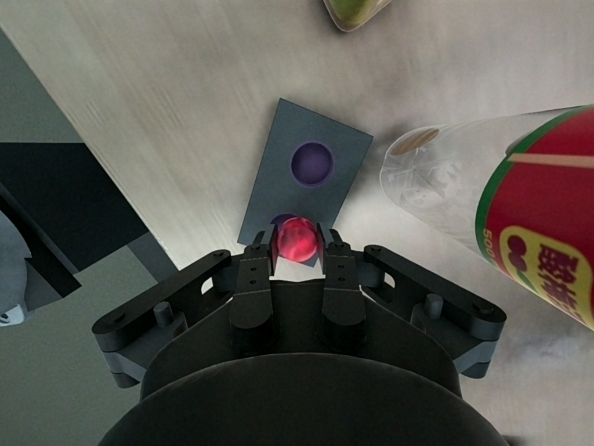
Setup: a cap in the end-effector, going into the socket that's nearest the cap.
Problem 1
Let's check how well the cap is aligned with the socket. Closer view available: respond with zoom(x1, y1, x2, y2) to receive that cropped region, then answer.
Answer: zoom(220, 180, 330, 290)
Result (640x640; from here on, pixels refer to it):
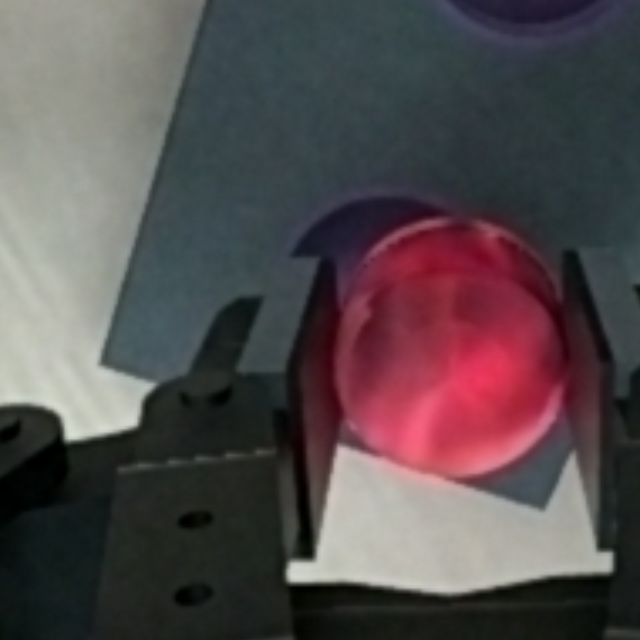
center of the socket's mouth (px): (389, 301)
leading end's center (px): (451, 323)
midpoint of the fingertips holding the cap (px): (450, 343)
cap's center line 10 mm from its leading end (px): (451, 355)
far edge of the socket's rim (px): (382, 400)
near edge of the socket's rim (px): (396, 196)
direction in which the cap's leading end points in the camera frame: [0.01, -0.35, 0.94]
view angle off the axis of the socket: 23 deg
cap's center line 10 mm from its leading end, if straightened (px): (451, 355)
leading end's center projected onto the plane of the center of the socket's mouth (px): (452, 274)
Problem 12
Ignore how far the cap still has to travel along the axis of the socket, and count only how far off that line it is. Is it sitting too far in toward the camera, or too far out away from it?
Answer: Too far in toward the camera
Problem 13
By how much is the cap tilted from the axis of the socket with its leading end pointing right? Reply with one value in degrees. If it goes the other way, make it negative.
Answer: 0
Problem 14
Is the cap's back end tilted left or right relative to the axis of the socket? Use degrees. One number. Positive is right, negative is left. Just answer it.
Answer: 0
